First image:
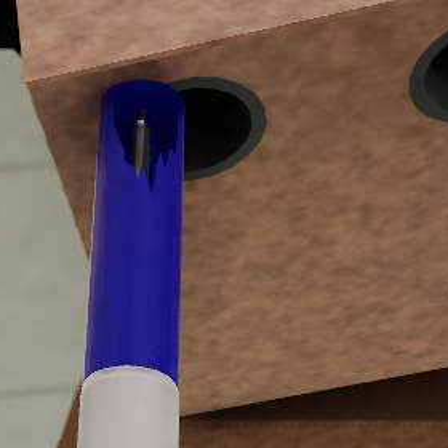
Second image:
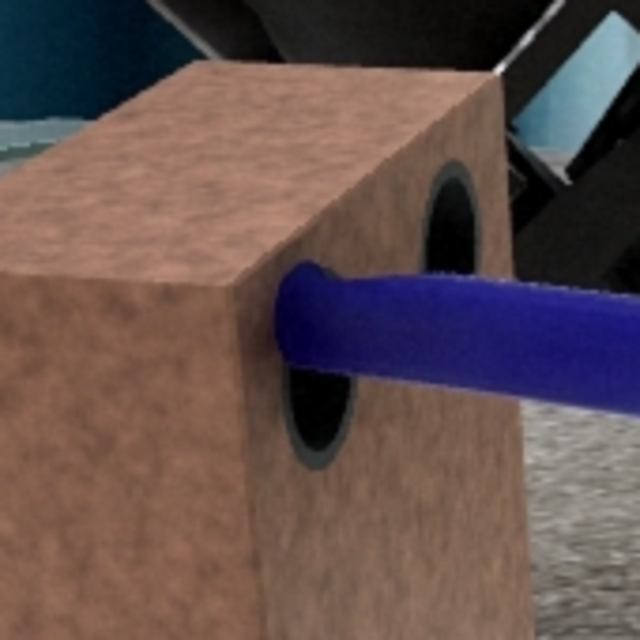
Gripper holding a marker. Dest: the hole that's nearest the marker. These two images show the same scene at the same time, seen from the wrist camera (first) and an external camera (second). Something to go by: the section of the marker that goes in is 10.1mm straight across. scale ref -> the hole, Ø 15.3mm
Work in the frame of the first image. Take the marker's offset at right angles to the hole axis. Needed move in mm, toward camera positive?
-7.3 mm

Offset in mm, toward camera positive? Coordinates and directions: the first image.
7.3 mm

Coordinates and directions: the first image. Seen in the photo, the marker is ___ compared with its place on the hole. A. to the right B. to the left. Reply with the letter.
B

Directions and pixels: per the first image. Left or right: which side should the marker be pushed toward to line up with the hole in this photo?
right

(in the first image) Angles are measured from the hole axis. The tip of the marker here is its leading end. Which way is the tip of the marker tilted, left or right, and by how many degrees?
Right, 9 degrees

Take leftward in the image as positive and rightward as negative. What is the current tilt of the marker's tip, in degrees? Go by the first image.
-9°

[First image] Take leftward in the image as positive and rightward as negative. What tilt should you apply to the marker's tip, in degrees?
9°
